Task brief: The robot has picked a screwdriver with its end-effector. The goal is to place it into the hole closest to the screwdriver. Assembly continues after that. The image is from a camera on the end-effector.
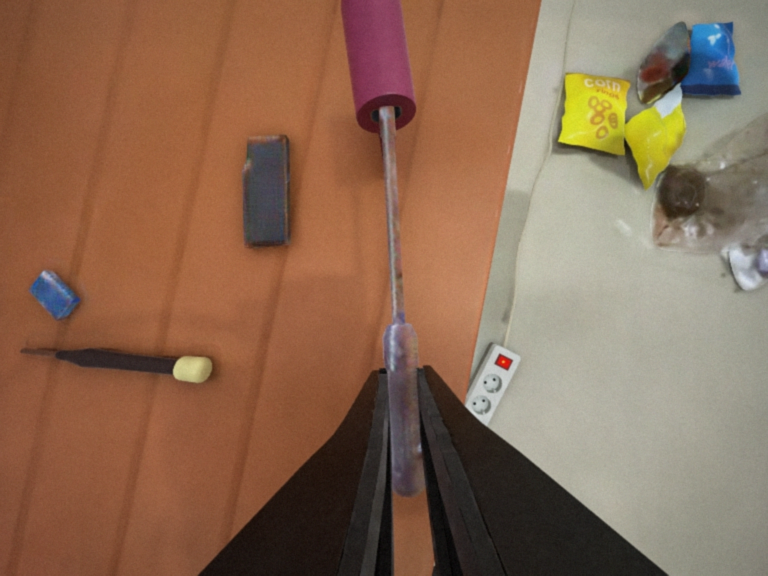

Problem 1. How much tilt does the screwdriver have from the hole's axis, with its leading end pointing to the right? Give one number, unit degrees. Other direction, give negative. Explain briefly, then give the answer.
Leading end at (386, 107)
50 mm back along its center line: (395, 255)
If it were straight, that would be at (407, 254)
The difference has a component of 12.7 px to the left
At about 3.01 px/mm, that's 12.7 / 3.01 = 4.2 mm
Its tail end leans asin(4.2 / 50) = 5° that way, so its leading end points to the right
Answer: 5

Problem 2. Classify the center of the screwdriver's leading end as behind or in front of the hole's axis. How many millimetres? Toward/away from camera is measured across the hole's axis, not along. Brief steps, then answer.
Leading end at (386, 107), hole at (386, 115)
Gap along the axis ≈ 0.7 mm
Pushed straight in, it lands at (386, 105)
Its miss has a component of 9.9 px toward the viewer
Scale that way ≈ 1.86 px/mm
Offset = 9.9 / 1.86 = 5.3 mm
Answer: in front, 5.3 mm

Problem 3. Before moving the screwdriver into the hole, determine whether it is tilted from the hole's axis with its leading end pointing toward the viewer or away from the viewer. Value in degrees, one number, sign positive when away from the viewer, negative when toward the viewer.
0

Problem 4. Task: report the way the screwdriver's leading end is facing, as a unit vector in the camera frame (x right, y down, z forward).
[-0.06, -1.00, 0.02]

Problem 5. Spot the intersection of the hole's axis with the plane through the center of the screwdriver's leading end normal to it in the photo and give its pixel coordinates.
(386, 117)
